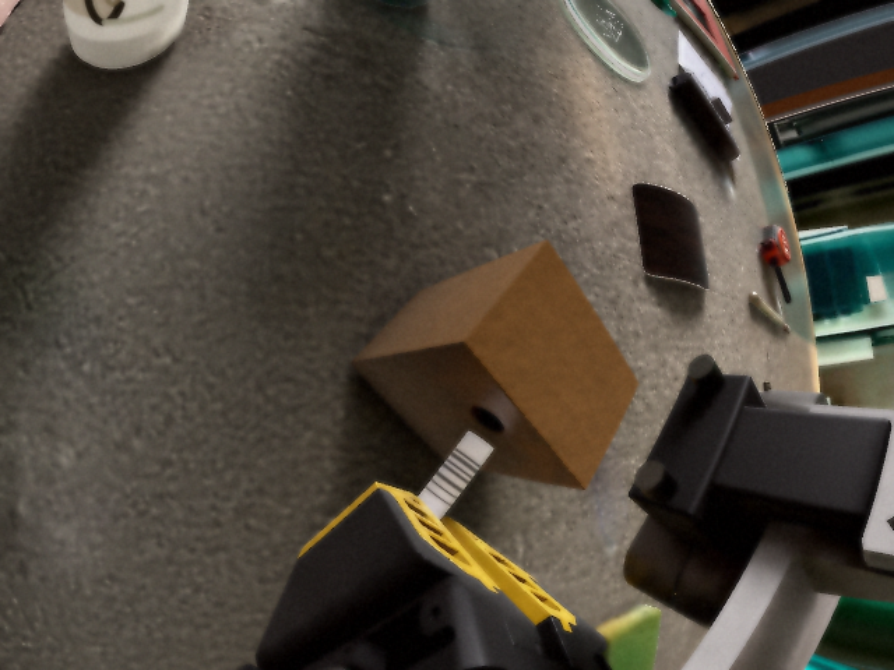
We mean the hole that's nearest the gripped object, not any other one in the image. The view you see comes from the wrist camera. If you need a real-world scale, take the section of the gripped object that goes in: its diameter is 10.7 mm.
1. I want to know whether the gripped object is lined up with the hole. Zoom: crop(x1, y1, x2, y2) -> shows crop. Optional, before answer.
crop(380, 390, 540, 550)
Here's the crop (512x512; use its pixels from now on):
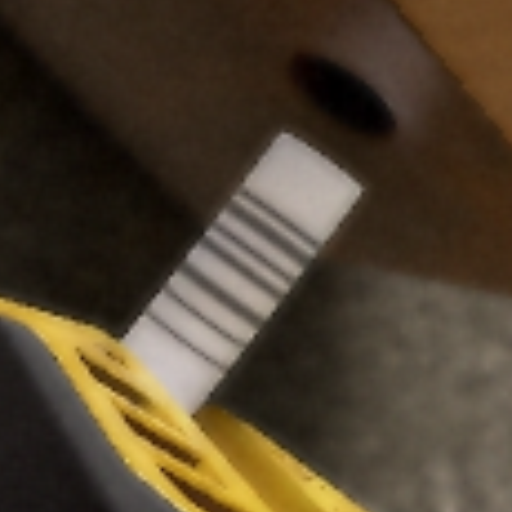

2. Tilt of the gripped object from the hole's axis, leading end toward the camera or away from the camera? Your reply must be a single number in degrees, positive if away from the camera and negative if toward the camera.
-15

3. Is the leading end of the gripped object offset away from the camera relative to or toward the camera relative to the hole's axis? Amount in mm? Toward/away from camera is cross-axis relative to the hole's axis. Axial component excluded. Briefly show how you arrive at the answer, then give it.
Leading end at (322, 161), hole at (341, 96)
Gap along the axis ≈ 5.5 mm
Pushed straight in, it lands at (350, 122)
Its miss has a component of 16.5 px away from the camera
Scale that way ≈ 3.51 px/mm
Offset = 16.5 / 3.51 = 4.7 mm
Final answer: 4.7 mm away
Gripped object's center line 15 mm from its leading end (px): (237, 273)
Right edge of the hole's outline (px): (394, 133)
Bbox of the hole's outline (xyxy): [287, 53, 396, 137]
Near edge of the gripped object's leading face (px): (325, 157)
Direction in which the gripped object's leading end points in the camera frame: [0.60, -0.76, 0.23]
